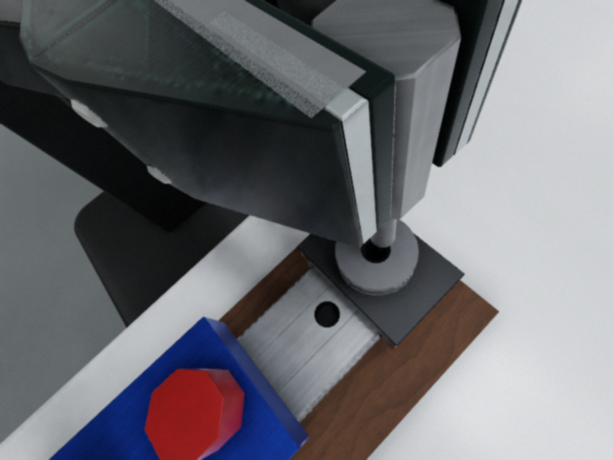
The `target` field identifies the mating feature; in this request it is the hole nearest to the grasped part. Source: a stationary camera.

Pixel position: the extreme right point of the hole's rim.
(388, 250)
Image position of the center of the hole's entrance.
(375, 249)
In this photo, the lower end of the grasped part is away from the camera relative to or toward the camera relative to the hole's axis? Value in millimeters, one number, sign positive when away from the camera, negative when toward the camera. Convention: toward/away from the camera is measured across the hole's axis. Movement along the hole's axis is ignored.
-1.2
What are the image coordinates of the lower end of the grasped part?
(382, 237)
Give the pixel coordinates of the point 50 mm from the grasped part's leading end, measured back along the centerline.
(380, 76)
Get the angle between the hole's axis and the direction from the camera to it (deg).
19°
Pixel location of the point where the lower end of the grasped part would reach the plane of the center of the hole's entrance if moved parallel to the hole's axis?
(381, 253)
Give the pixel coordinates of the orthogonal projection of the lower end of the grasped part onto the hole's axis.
(376, 232)
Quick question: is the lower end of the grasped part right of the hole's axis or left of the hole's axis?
Right
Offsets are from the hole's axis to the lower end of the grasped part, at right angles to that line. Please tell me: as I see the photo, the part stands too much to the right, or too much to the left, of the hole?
Too much to the right
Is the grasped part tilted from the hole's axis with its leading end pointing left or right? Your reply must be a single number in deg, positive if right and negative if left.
+2
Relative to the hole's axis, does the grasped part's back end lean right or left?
Left
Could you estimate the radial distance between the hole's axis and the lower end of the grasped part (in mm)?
2.0 mm
